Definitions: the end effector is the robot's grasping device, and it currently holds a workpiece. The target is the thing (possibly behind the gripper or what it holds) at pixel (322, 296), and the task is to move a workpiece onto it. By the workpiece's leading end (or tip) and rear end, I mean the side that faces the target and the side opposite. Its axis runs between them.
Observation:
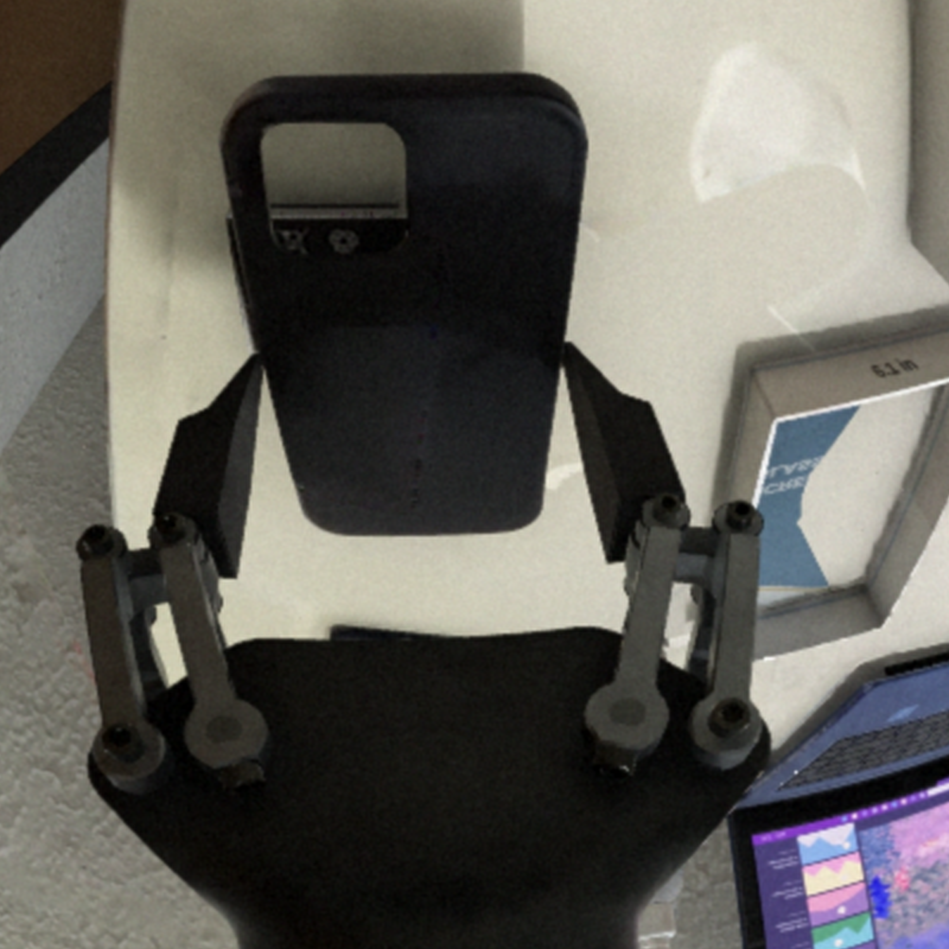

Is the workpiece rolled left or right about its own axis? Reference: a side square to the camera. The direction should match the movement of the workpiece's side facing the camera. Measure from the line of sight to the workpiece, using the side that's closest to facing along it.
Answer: Left
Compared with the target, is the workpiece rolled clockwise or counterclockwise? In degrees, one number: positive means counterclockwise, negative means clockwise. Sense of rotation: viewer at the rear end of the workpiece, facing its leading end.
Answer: 0
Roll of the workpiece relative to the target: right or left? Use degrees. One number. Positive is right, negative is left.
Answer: 0
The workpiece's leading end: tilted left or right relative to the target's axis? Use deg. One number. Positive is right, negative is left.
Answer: -5
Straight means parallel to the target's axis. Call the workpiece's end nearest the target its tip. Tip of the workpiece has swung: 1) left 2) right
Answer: 1
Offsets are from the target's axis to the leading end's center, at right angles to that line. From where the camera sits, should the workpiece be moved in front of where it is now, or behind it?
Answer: behind
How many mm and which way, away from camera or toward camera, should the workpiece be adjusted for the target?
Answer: 5.6 mm away from the camera.
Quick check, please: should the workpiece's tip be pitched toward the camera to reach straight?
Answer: No
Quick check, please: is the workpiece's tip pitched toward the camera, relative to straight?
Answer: Yes
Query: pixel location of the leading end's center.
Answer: (413, 347)
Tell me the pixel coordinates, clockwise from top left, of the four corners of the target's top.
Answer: (221, 213), (410, 214), (418, 369), (249, 365)
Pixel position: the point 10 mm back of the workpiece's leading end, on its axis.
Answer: (414, 376)
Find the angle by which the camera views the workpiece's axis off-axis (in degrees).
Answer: 47°
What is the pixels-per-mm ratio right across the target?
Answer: 3.5
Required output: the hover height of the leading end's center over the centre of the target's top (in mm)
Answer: 22.9 mm
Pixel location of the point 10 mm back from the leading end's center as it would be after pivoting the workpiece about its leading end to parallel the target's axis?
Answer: (411, 372)
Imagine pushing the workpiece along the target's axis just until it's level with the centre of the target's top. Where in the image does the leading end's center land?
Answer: (417, 297)
